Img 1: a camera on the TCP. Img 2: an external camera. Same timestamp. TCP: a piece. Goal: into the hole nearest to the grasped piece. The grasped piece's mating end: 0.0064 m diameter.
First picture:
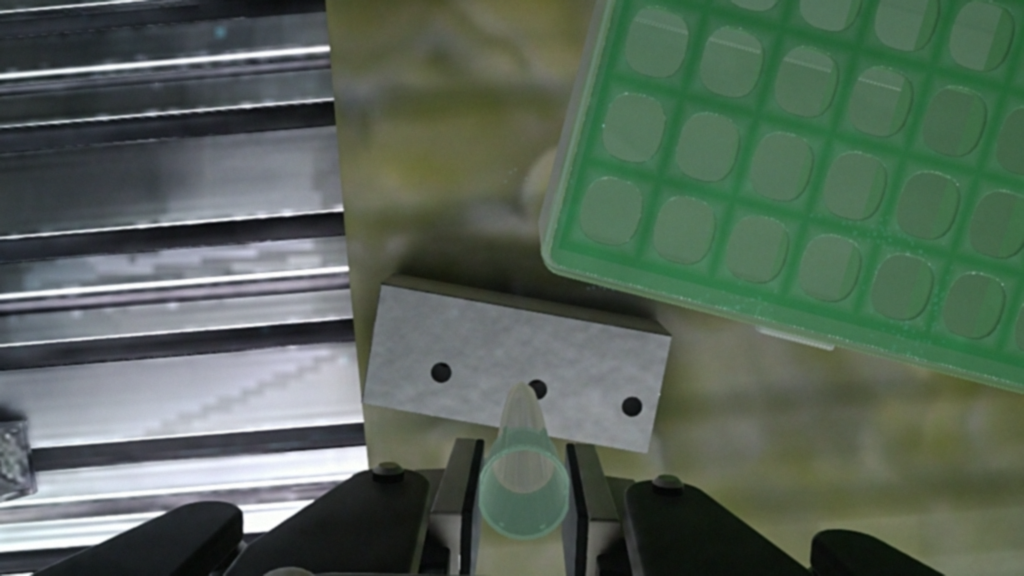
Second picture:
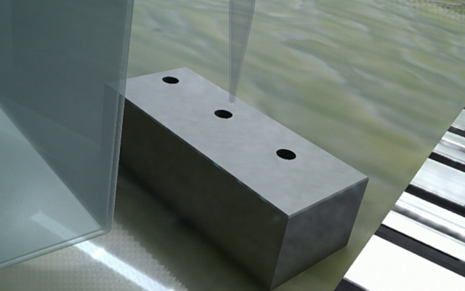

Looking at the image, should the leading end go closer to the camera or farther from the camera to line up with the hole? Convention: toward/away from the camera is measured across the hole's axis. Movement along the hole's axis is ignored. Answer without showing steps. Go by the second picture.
farther
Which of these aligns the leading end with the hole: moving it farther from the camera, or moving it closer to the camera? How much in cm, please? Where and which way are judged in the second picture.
farther, 0.62 cm
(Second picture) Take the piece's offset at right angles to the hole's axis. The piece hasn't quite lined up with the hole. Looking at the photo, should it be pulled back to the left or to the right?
It should be pulled back to the left.
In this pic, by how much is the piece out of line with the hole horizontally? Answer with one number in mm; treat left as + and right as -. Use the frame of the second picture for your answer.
-2.4 mm
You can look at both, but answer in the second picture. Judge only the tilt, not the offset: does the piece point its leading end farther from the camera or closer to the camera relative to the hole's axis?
farther
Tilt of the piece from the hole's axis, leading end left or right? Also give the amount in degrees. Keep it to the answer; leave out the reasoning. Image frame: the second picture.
right, 3°
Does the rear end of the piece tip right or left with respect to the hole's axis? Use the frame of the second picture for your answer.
left
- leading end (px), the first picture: x=521, y=383
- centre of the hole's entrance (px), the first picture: x=536, y=389
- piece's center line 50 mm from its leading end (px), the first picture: x=521, y=404
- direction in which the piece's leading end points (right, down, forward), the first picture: [0.01, 0.00, 1.00]
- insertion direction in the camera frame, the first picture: [0.00, -0.13, 0.99]
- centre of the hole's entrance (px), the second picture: x=223, y=114
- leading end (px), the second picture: x=231, y=103
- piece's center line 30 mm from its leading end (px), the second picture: x=239, y=28
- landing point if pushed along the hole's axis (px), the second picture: x=228, y=122
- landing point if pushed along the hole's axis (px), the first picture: x=521, y=378
